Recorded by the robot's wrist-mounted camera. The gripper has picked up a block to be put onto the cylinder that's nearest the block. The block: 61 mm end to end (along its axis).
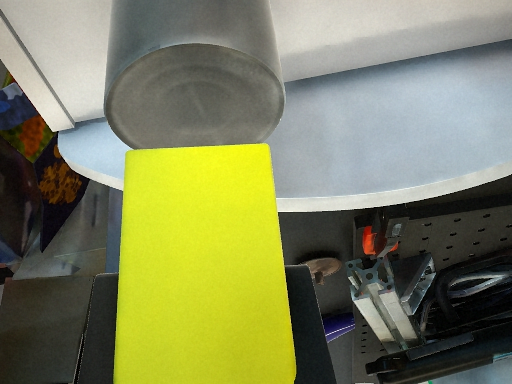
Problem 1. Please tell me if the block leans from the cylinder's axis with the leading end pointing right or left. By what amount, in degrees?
Right, 1°

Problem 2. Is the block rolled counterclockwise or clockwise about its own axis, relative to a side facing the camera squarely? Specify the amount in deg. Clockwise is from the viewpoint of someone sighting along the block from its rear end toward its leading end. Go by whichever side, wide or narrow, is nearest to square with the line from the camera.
Counterclockwise, 2°

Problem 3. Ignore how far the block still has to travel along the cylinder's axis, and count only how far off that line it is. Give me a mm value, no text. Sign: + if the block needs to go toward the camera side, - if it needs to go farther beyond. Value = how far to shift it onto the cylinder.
1.7

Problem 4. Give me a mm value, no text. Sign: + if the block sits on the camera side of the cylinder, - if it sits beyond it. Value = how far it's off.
-1.7

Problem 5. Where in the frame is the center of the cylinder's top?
(196, 110)

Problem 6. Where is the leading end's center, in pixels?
(201, 185)

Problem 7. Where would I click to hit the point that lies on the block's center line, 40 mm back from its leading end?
(207, 360)

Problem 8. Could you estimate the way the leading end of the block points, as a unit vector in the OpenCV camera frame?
[-0.08, -0.82, 0.56]

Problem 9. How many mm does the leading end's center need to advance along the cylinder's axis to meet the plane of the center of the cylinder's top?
21.2 mm

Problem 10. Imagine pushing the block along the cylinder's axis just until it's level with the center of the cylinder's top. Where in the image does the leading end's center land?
(197, 115)

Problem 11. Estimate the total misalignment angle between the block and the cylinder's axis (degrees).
1°
